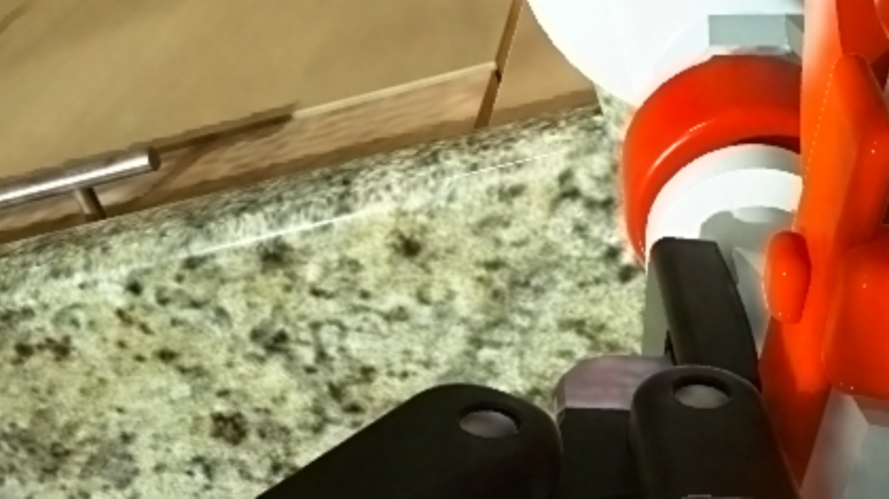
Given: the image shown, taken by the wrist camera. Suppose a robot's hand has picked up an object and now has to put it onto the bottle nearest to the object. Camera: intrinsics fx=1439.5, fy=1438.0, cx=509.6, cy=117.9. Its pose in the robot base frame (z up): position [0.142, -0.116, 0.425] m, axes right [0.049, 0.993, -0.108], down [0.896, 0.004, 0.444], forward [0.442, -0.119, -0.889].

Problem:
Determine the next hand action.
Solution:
Swing the object's rear end 4 degrees left and 4 degrees closer to the camera, pivoting on its leading end. Shift the object 0.001 m right and 0.003 m closer to the camera. Then slide it straight on.

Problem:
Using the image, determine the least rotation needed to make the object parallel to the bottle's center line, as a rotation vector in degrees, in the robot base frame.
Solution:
[4, -4, 0]

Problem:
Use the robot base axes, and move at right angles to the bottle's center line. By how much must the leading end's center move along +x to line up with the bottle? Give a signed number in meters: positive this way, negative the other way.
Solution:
-0.003

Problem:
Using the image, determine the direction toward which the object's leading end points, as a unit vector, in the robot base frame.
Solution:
[-0.07, -0.07, -1.00]
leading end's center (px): [740, 159]
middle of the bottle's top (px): [746, 129]
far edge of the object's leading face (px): [747, 255]
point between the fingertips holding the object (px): [766, 319]
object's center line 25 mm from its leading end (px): [761, 265]
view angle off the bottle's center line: 27 degrees
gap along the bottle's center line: 0.003 m
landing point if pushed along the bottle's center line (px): [739, 150]
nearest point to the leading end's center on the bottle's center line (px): [747, 138]
